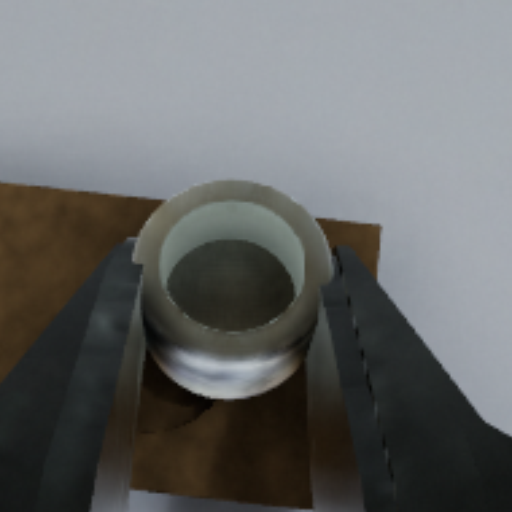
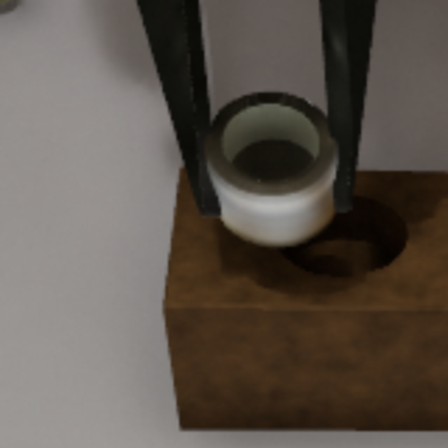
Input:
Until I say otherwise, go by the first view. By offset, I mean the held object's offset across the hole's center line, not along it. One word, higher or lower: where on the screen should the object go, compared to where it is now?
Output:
lower

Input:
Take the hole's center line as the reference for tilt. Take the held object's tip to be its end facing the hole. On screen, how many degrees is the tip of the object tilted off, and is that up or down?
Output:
17°, down

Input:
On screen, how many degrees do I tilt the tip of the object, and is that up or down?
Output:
17°, up

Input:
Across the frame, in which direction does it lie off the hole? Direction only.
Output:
right

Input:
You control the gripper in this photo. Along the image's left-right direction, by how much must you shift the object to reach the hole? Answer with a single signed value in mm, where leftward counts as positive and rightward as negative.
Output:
+7.2 mm

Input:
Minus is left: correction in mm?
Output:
-7.2 mm
